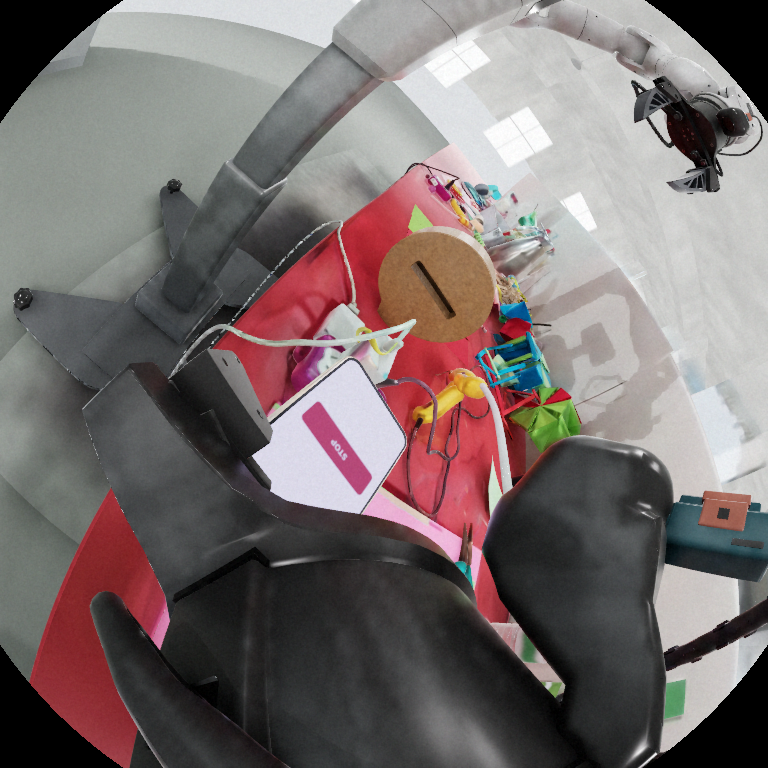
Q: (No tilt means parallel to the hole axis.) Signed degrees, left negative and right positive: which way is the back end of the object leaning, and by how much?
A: -5°
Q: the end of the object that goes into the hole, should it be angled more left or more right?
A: left
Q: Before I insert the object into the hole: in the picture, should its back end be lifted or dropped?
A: Dropped
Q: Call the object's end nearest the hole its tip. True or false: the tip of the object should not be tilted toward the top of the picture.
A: False
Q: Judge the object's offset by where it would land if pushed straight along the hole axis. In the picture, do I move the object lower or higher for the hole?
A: Move it higher in the picture.
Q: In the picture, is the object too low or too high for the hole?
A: It's too low in the picture.
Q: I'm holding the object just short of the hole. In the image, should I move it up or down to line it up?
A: up
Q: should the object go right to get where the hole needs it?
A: no
